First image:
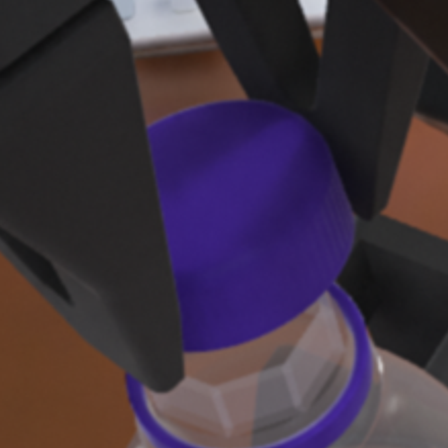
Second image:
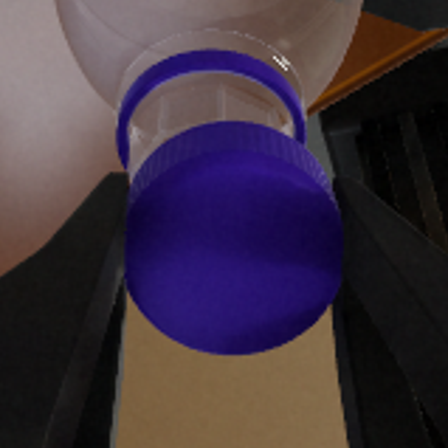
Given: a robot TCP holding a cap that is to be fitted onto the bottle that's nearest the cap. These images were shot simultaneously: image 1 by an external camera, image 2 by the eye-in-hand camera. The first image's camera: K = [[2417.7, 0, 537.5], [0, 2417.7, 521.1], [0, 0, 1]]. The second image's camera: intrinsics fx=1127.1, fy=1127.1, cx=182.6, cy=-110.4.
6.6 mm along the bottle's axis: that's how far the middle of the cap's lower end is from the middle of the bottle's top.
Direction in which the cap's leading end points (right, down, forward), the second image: [0.00, -0.25, 0.97]
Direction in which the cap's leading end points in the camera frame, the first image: [0.25, 0.63, 0.73]
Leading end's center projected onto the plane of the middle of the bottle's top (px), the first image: [242, 294]
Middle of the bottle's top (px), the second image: [211, 184]
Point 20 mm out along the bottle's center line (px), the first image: [187, 196]
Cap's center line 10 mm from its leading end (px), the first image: [199, 193]
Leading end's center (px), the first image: [230, 258]
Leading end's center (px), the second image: [230, 216]
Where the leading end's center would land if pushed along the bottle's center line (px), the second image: [229, 184]
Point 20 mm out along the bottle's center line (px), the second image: [213, 289]

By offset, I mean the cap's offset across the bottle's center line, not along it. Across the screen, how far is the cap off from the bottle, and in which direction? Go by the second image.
2.5 mm to the right

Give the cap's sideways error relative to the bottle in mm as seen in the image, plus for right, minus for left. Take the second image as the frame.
+2.5 mm

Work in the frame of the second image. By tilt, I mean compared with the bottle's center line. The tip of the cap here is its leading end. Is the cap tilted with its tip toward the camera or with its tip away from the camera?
It's tilted 12° with its tip away from the camera.

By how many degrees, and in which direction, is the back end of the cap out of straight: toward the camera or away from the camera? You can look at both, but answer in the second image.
12°, toward the camera
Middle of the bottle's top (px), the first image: [227, 308]

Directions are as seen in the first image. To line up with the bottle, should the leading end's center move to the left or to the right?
Left

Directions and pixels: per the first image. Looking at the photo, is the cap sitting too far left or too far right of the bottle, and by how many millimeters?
Too far right, 2.2 mm
